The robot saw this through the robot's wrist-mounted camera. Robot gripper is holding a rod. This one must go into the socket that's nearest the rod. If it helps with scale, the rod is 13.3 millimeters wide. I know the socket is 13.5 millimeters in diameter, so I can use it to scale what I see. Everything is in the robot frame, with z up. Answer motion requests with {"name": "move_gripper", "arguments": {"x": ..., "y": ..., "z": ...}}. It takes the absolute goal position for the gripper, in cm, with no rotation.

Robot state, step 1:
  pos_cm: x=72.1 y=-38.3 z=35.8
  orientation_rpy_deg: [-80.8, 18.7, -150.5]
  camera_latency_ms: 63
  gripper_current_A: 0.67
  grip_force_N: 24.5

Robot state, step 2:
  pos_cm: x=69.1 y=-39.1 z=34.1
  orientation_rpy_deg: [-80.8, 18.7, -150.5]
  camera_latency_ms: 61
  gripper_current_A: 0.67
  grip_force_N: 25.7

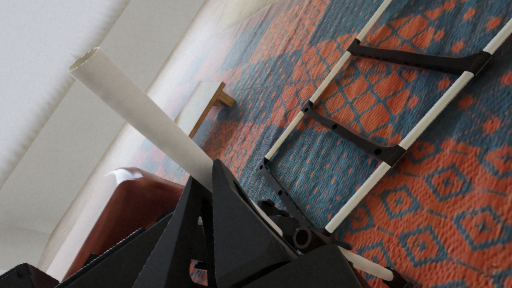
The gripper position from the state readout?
x=69.1 y=-39.1 z=34.1
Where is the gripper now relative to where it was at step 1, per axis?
x=-3.0 y=-0.8 z=-1.7
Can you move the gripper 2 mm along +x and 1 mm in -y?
{"name": "move_gripper", "arguments": {"x": 69.3, "y": -39.2, "z": 34.1}}
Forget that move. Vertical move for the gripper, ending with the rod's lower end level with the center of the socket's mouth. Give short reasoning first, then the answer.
Now at x=69.1 y=-39.1 z=34.1
Move by x=0.0 y=0.0 z=-2.6
x: 69.1 + 0.0 = 69.1
y: -39.1 + 0.0 = -39.1
z: 34.1 - 2.6 = 31.5
Answer: {"name": "move_gripper", "arguments": {"x": 69.1, "y": -39.1, "z": 31.5}}
